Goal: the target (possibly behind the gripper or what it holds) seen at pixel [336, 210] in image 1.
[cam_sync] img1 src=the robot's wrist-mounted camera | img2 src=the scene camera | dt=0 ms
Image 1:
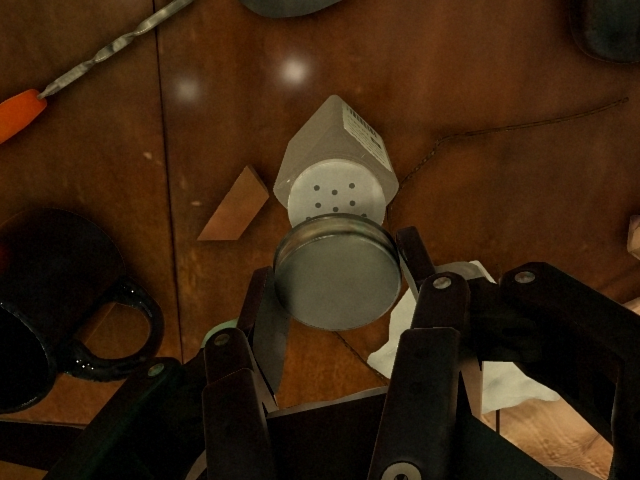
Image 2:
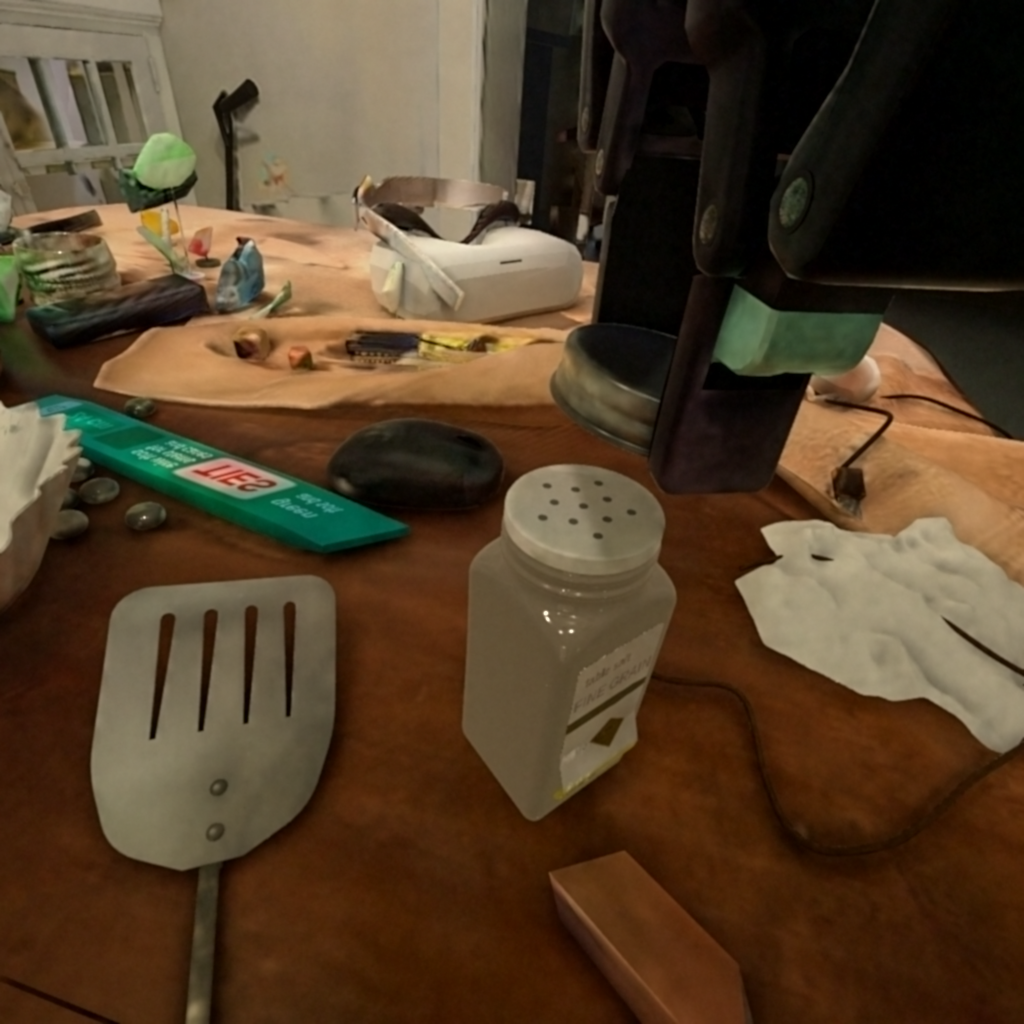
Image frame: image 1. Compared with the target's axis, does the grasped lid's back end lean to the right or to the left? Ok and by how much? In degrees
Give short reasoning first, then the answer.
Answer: Leading end at [336, 265]
10 mm back along its center line: [338, 284]
If it were straight, that would be at [336, 280]
The difference has a component of 1.1 px to the right
At about 3.0 px/mm, that's 1.1 / 3.0 = 0.4 mm
Its back end leans asin(0.4 / 10) = 2° that way, so its leading end points to the left
So: Right, 2°
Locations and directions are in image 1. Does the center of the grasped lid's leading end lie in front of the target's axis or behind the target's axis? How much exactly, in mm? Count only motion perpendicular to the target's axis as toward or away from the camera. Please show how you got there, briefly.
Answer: Image 1: leading end at [336, 265], target at [336, 210]
Image 2: leading end at [648, 412], target at [585, 505]
Let g be the gap along the axis, d the offset away from image 1's camera, and s the offset to the right in image 1
s ≈ -0.7 mm
In image 1 it looks 19.4 mm out along the axis: 0.38 g + 0.92 d = 19.4
In image 2 it looks 22.0 mm out along the axis: 0.82 g + 0.03 d + 0.57 s = 22.0
Solving: g = 27.0 mm, d = 10.0 mm
So: Behind, 10.0 mm
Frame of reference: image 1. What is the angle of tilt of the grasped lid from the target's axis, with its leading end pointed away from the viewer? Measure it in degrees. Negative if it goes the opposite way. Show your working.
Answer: Leading end at [336, 265]
10 mm back along its center line: [338, 284]
If it were straight, that would be at [336, 280]
The difference has a component of 4.1 px away from the viewer
At about 2.57 px/mm, that's 4.1 / 2.57 = 1.6 mm
Its back end leans asin(1.6 / 10) = 9° that way, so its leading end points toward the viewer
So: -9
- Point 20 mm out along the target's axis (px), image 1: [337, 232]
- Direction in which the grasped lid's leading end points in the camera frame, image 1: [-0.03, -0.57, 0.82]
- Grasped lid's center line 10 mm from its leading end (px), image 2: [666, 369]
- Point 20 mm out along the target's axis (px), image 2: [598, 433]
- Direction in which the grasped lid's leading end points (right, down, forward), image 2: [-0.23, 0.79, 0.57]
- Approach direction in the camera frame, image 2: [-0.07, 0.80, 0.60]
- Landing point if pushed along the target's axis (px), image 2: [625, 512]
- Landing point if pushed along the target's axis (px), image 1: [335, 233]
